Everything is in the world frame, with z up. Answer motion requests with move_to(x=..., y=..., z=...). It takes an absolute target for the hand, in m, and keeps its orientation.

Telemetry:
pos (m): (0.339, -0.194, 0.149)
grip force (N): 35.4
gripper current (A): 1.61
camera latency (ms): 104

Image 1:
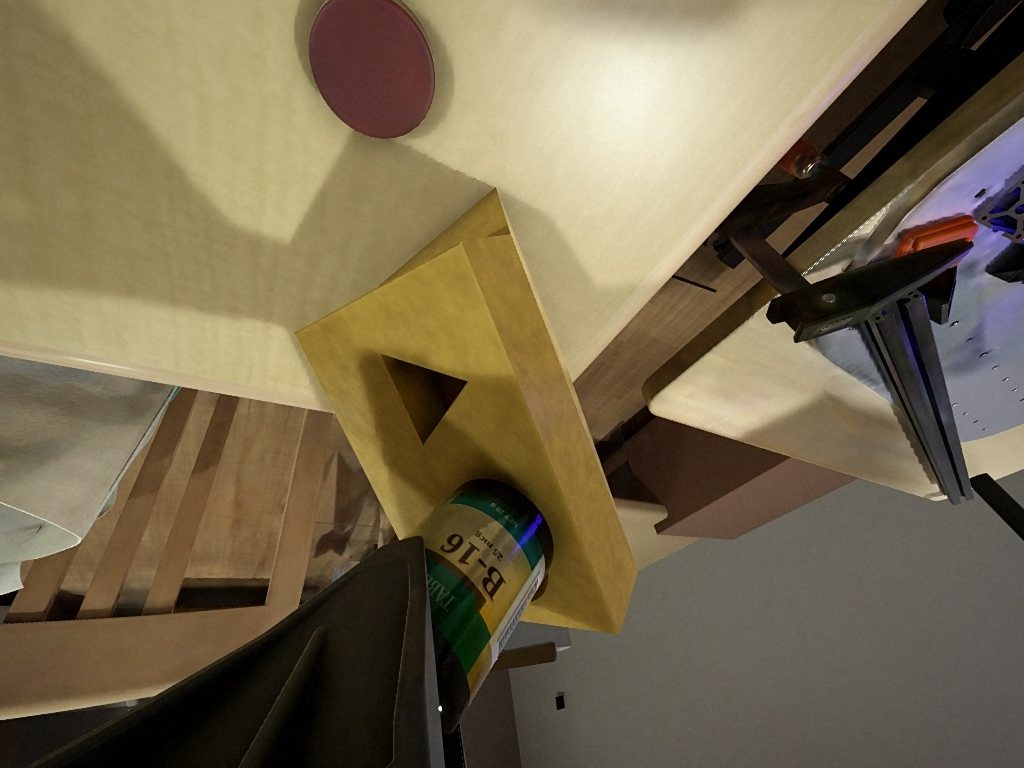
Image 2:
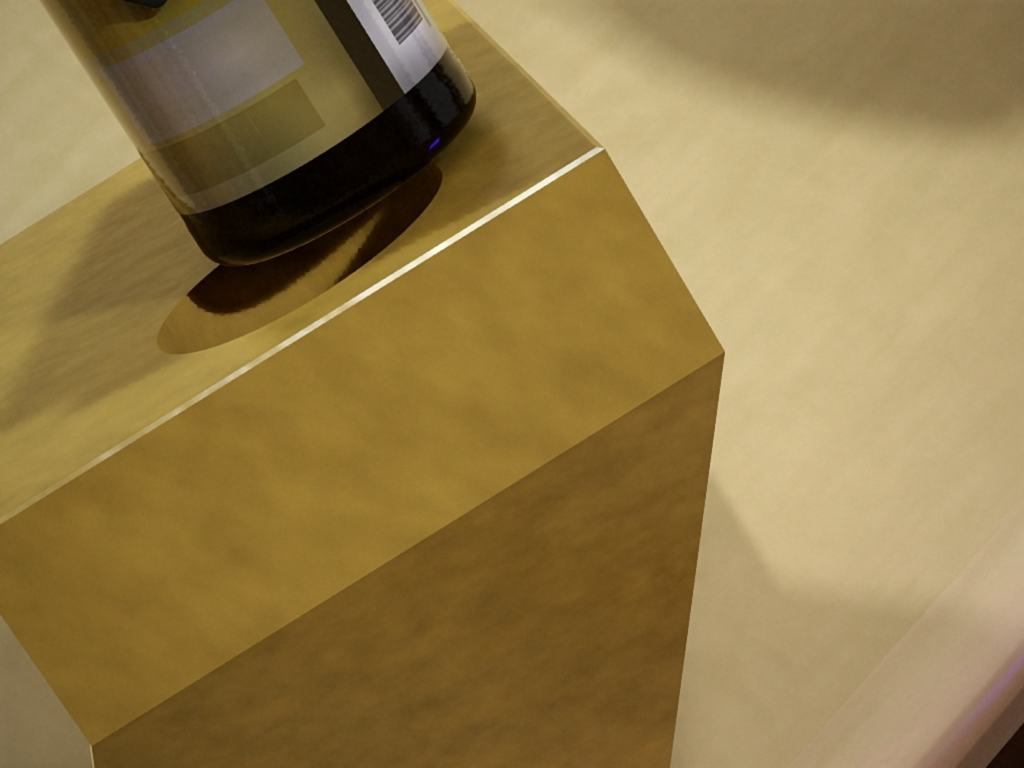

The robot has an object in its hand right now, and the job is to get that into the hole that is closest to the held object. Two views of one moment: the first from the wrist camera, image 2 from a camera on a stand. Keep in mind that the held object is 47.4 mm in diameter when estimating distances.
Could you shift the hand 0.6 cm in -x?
move_to(x=0.333, y=-0.194, z=0.149)
